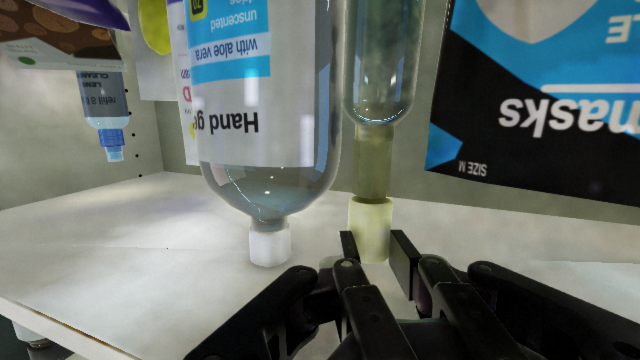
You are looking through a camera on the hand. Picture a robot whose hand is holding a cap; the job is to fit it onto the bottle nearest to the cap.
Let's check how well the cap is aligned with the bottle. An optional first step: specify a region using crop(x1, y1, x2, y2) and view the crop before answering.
crop(320, 170, 420, 270)
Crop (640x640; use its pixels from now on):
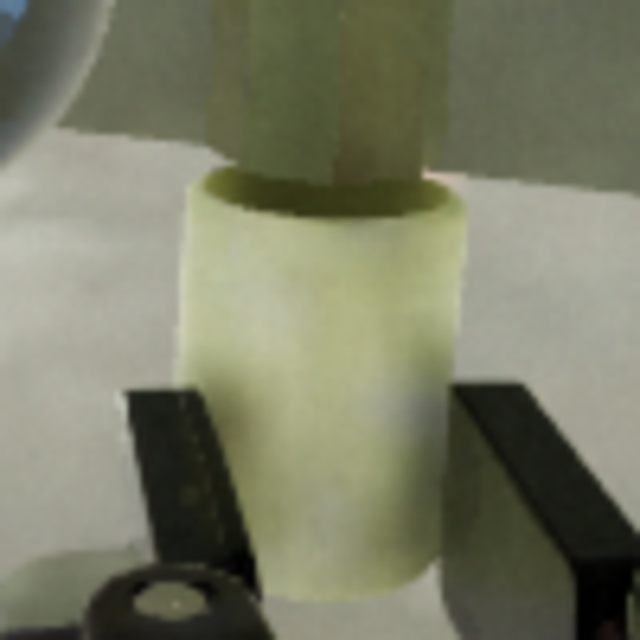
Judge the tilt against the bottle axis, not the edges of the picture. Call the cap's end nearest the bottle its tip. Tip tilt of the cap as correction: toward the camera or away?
As correction, the tip should be tilted 4° toward the camera.
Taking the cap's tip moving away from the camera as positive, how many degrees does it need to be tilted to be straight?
-4°
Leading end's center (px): (325, 187)
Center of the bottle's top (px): (324, 149)
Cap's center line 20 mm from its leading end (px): (316, 399)
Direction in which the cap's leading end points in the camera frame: [0.01, -0.98, -0.18]
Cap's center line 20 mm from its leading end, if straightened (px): (316, 393)
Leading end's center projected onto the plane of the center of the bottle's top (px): (327, 150)
